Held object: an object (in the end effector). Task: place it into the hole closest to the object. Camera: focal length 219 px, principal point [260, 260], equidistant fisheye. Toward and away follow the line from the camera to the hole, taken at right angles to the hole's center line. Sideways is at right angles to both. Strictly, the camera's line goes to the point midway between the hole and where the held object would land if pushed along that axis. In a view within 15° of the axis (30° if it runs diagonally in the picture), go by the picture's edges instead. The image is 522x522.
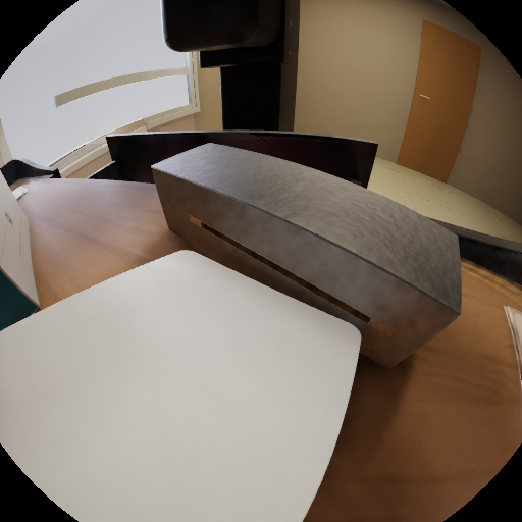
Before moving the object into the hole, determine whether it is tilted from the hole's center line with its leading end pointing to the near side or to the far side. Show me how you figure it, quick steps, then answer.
If it were straight, the object would be seen about 62° from end-on
It's seen about 37° from end-on
Its back end leans 62 - 37 = 25° to the near side, so its leading end points to the far side
Final answer: Far side

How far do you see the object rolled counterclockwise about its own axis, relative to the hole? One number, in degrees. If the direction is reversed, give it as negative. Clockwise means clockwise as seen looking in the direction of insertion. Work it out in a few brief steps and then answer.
Across its leading end, its midline runs from [191, 252] to [354, 328]
Matched to the hole, that would run from [191, 250] to [352, 330]
So it's rolled about 2° counterclockwise
Final answer: 2

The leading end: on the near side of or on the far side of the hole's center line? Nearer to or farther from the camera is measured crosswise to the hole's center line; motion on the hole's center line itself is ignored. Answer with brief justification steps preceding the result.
Leading end at [263, 287], hole at [272, 265]
Gap along the axis ≈ 5.8 mm
Pushed straight in, it lands at [271, 277]
Its miss has a component of 9.2 px to the far side
Scale that way ≈ 1.42 px/mm
Offset = 9.2 / 1.42 = 6.5 mm
Final answer: Far side
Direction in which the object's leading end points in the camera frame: [0.46, -0.30, 0.83]
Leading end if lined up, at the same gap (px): [262, 274]
